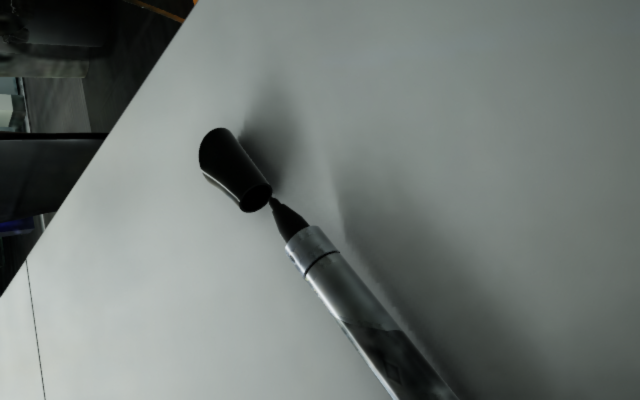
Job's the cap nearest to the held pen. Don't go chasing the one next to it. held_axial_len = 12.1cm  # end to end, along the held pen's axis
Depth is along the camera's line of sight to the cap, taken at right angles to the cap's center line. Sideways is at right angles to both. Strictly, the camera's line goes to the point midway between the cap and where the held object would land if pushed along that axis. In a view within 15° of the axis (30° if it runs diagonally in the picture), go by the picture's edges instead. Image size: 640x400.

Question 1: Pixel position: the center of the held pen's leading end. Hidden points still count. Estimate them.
[269, 197]
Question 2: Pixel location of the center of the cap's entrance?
[256, 198]
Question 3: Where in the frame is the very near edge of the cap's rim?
[249, 189]
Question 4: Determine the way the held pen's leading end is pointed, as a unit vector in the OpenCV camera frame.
[-0.56, -0.66, 0.51]
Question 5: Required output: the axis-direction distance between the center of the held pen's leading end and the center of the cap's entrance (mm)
11.4 mm
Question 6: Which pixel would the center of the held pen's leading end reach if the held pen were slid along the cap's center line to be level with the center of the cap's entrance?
[255, 180]
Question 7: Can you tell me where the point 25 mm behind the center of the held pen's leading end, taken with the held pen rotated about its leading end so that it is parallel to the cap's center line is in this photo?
[305, 241]
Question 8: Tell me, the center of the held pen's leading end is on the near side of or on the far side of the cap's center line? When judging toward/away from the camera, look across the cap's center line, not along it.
near side
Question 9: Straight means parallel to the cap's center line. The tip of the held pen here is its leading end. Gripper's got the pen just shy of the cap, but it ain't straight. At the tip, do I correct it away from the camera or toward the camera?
Away
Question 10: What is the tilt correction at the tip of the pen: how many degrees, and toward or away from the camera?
3° away from the camera
